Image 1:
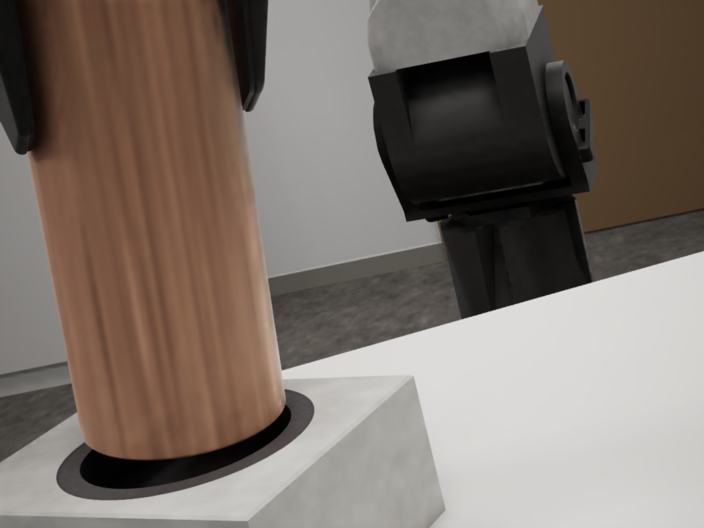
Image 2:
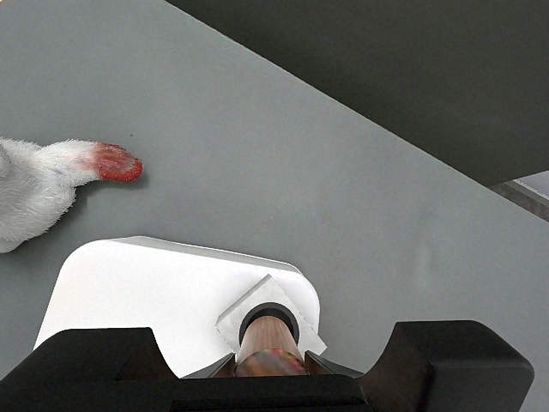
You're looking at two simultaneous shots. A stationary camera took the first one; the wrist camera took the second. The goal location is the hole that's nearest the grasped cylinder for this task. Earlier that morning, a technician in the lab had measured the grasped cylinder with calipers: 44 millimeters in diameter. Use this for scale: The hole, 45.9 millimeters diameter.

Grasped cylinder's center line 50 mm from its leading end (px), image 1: x=146, y=192
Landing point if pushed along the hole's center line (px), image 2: x=267, y=341
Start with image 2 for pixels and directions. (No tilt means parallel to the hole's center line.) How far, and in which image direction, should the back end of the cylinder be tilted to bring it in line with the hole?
2.9° to the right
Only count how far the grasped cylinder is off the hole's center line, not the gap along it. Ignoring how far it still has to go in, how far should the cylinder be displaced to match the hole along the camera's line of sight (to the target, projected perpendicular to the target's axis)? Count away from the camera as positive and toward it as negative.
-4.6 mm
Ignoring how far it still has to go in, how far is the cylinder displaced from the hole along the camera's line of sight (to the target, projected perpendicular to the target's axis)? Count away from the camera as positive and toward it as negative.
+4.6 mm
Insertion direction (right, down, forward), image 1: [0.23, 0.94, 0.25]
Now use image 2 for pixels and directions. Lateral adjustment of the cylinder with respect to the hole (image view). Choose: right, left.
Right
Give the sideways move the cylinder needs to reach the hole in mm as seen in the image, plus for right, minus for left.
+3.6 mm
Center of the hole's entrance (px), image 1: x=185, y=440
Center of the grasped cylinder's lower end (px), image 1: x=184, y=415
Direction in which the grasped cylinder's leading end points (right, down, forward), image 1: [0.12, 0.94, 0.31]
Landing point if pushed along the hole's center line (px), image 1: x=188, y=430
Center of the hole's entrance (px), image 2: x=269, y=334
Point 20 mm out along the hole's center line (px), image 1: x=161, y=352
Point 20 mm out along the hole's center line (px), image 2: x=272, y=343
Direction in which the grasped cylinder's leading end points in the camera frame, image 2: [-0.05, 0.29, 0.95]
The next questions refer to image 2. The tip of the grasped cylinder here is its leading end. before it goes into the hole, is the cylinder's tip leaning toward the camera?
no
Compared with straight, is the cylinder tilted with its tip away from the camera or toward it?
It's tilted with its tip away from the camera.
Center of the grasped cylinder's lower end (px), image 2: x=267, y=342
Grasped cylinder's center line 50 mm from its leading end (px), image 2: x=269, y=364
